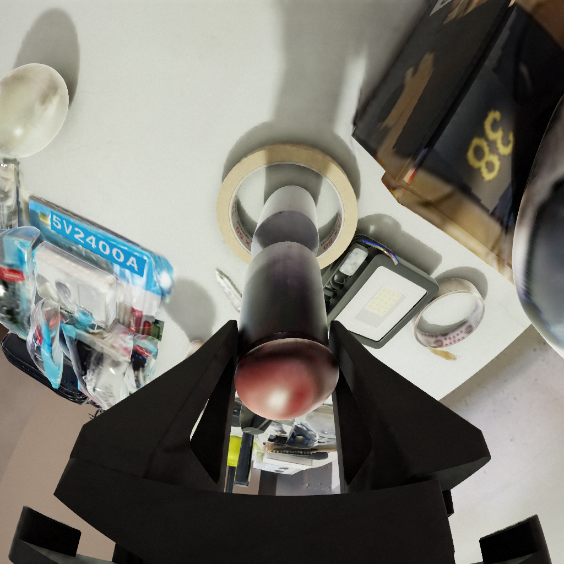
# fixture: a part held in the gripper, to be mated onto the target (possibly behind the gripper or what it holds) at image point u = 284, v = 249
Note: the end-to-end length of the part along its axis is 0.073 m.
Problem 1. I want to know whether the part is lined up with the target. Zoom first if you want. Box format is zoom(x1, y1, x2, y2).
zoom(110, 180, 430, 500)
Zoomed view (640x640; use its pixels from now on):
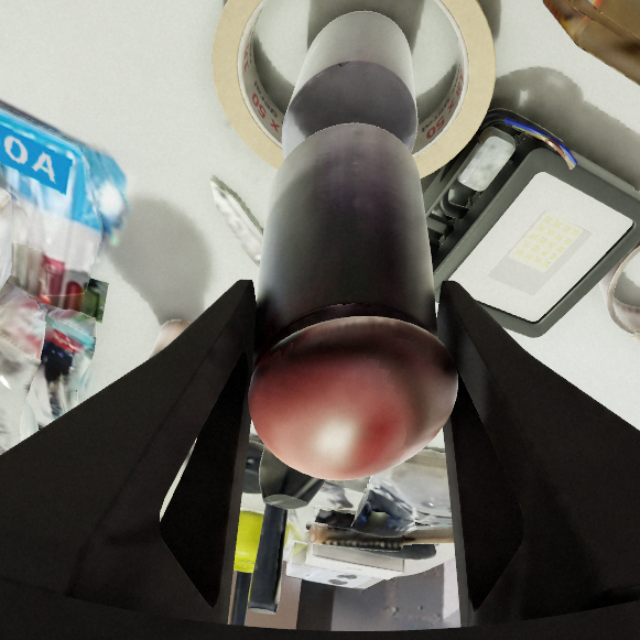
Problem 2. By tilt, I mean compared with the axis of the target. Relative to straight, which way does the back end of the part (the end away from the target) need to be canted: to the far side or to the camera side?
Far side
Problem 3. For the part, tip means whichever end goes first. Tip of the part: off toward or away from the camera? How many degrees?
Away, 4°
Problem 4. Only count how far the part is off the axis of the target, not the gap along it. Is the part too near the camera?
No
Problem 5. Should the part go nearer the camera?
Yes
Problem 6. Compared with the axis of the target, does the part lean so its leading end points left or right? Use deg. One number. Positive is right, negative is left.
-4
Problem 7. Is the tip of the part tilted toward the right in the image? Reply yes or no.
no
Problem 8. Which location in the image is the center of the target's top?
(348, 138)
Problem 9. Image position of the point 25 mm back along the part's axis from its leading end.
(343, 266)
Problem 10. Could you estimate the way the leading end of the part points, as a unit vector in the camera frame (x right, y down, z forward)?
[0.00, -0.56, 0.83]
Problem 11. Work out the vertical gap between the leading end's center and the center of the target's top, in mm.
24.1
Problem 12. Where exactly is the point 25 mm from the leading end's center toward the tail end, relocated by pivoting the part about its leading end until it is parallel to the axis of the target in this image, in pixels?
(335, 270)
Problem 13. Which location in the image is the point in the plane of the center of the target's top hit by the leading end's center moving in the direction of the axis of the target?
(348, 156)
